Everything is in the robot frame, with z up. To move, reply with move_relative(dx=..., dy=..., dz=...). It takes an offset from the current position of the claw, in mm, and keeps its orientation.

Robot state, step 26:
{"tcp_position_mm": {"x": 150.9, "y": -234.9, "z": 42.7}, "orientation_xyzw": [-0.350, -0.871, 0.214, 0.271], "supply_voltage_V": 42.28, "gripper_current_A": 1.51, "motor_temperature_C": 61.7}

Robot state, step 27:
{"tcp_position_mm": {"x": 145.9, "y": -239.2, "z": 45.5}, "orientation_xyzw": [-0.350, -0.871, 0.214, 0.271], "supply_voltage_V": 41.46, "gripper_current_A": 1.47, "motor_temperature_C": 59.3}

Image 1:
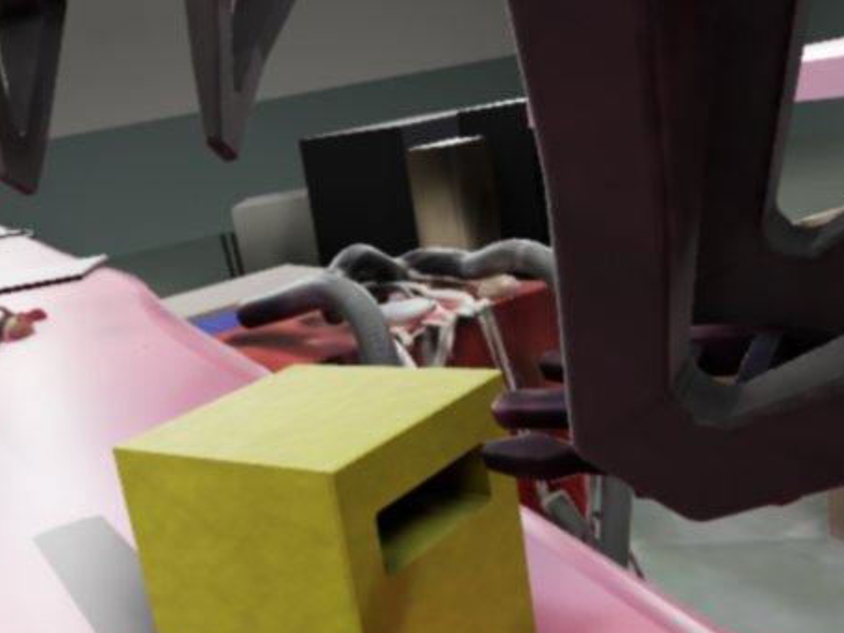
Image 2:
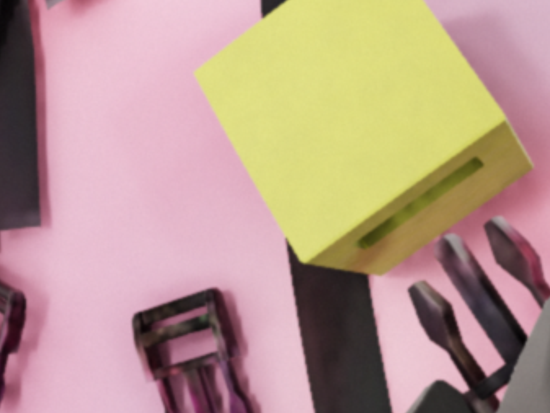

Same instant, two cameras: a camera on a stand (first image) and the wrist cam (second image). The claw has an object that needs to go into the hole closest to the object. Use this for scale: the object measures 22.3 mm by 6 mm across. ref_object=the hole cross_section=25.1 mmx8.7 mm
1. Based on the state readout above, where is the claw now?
{"x": 145.9, "y": -239.2, "z": 45.5}
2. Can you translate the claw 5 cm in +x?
move_relative(dx=50.0, dy=0.0, dz=0.0)
